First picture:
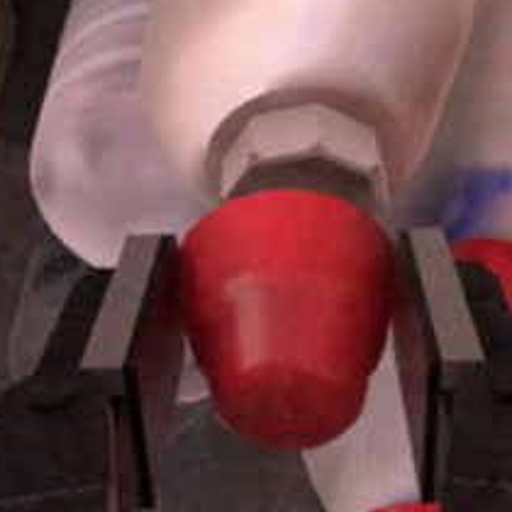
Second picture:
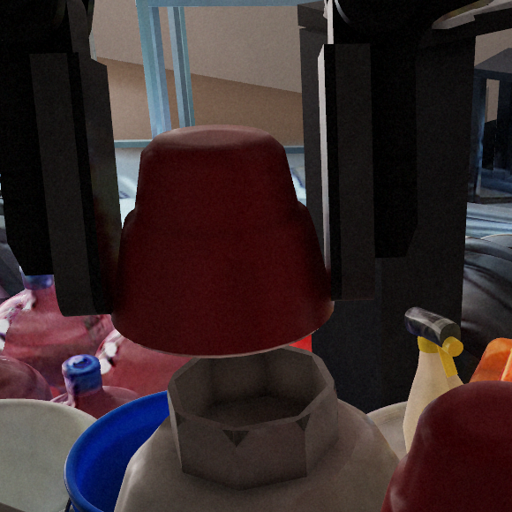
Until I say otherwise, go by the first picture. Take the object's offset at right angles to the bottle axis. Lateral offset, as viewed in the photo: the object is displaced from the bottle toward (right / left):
Left
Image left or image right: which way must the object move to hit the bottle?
Image right
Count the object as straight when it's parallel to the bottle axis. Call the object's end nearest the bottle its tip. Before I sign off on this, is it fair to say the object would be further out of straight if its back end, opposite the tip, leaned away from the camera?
No
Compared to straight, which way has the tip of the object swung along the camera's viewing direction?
Away from the camera
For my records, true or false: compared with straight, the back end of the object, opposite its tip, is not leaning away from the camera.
True
